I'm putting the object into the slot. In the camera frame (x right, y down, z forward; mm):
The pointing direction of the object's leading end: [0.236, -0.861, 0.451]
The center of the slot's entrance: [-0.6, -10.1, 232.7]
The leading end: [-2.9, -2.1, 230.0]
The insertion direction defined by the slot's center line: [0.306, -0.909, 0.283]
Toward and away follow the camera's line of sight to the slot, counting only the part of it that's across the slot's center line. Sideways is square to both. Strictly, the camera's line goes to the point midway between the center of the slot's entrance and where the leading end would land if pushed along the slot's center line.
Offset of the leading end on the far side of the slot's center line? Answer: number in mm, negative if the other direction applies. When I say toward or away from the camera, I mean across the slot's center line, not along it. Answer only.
0

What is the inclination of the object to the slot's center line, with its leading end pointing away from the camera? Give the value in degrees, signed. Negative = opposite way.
10

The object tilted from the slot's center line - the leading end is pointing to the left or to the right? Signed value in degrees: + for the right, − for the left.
-3

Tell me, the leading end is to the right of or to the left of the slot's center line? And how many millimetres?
0 mm
